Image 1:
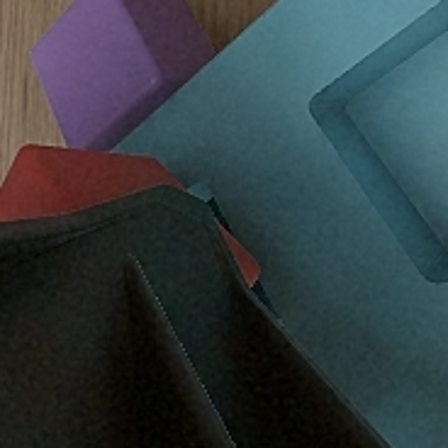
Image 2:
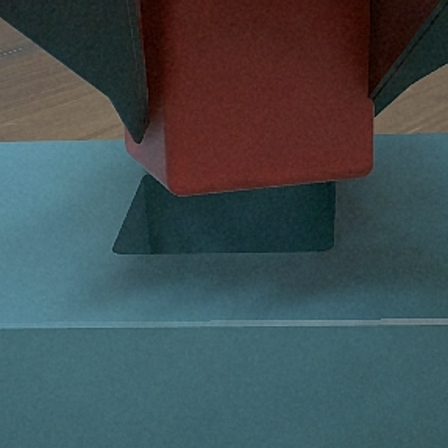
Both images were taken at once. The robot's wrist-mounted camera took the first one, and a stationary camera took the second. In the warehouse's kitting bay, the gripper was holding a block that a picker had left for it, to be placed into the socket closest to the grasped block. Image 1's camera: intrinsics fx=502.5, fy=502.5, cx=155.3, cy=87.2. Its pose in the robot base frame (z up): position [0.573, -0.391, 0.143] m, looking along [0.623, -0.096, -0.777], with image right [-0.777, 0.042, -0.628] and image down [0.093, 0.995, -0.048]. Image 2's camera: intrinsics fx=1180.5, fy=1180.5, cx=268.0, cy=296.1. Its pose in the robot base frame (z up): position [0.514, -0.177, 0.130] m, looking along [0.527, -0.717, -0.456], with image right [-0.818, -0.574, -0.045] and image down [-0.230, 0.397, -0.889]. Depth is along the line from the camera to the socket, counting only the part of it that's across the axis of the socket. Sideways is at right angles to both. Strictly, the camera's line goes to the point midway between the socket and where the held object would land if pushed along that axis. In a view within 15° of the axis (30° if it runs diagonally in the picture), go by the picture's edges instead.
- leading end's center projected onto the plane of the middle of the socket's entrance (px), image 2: (245, 196)
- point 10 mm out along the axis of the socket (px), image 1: (160, 305)

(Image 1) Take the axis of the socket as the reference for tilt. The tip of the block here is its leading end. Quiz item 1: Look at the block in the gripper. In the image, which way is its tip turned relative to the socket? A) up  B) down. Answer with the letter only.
B

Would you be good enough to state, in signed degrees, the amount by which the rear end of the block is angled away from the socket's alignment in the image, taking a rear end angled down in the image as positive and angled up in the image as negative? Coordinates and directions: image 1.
-8°
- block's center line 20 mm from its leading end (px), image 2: (241, 69)
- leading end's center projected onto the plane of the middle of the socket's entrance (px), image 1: (180, 265)
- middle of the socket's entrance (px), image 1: (185, 293)
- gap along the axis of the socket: 6.4 mm

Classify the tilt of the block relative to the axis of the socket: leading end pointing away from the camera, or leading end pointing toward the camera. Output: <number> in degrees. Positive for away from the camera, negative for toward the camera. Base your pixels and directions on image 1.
0

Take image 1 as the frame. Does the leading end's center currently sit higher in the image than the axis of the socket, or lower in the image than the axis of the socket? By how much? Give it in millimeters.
6.6 mm higher

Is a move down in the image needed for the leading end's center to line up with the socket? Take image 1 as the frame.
yes
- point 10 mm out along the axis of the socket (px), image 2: (228, 162)
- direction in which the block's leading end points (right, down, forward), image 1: [0.68, 0.17, 0.72]
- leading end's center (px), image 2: (244, 167)
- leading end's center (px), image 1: (164, 271)

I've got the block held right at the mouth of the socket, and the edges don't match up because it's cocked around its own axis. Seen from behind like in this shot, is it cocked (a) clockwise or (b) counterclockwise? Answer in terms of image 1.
b
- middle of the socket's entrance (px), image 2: (231, 208)
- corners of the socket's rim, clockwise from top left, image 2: (144, 172), (336, 169), (333, 251), (109, 254)
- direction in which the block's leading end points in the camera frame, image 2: [0.02, 0.95, 0.32]
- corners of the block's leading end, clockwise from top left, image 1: (156, 154), (267, 268), (175, 405), (88, 273)
